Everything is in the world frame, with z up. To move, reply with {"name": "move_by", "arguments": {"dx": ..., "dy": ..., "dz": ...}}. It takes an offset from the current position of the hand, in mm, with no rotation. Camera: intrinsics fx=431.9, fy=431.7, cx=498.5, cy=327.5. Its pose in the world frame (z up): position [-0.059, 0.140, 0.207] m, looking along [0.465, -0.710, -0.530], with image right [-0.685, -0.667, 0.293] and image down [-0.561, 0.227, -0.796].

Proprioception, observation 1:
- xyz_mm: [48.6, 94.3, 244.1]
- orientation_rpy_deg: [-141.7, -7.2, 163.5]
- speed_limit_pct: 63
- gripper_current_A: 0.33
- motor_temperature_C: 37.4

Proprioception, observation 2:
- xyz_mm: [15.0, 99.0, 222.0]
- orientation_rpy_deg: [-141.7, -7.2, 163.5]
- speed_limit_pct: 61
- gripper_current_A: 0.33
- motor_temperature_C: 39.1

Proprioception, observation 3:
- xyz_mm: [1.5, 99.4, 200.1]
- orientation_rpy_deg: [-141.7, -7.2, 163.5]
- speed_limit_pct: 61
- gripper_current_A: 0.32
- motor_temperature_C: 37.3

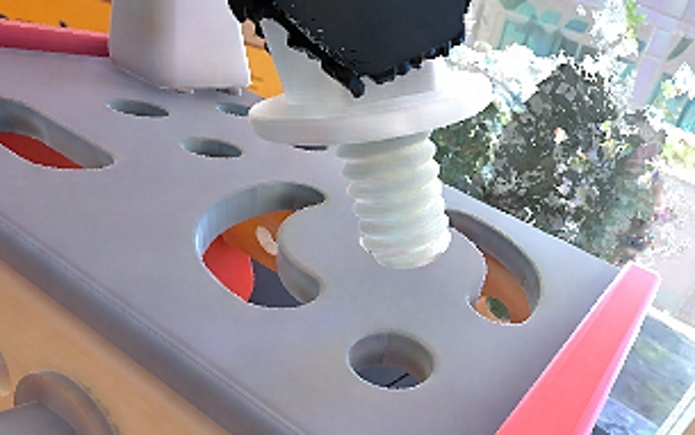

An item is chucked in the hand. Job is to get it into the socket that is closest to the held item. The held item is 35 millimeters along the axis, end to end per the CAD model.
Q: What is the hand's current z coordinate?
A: 200.1
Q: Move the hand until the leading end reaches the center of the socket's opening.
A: {"name": "move_by", "arguments": {"dx": -6.3, "dy": 5.1, "dz": -18.1}}
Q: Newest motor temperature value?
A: 37.3 C
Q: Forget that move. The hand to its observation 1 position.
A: {"name": "move_by", "arguments": {"dx": 47.1, "dy": -5.1, "dz": 44.0}}
